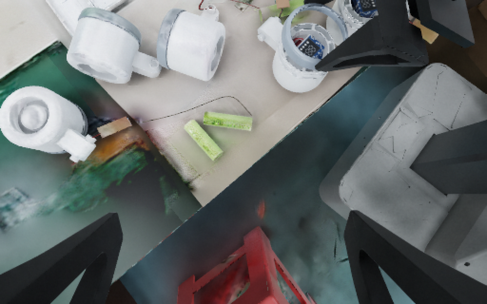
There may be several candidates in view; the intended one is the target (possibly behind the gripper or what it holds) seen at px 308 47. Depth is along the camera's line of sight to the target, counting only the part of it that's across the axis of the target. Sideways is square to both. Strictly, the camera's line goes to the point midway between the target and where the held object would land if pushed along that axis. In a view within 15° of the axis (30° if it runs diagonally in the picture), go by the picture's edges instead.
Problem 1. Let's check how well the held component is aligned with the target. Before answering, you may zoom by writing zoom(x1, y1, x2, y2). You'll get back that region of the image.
zoom(250, 0, 350, 100)
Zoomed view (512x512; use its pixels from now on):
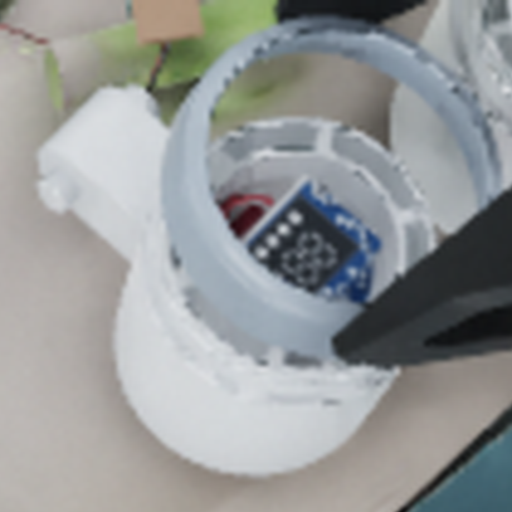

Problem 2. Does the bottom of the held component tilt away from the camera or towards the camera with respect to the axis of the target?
towards

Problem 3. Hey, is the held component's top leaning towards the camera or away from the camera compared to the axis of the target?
away

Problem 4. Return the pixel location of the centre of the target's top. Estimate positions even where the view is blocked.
(301, 243)

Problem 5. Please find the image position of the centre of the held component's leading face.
(324, 200)

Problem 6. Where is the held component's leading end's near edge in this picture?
(255, 338)

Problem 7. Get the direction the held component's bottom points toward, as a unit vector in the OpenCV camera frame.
[-0.13, 0.15, 0.98]

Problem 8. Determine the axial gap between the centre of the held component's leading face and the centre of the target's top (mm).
15.3 mm

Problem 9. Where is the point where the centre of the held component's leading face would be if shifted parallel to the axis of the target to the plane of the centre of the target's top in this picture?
(303, 242)
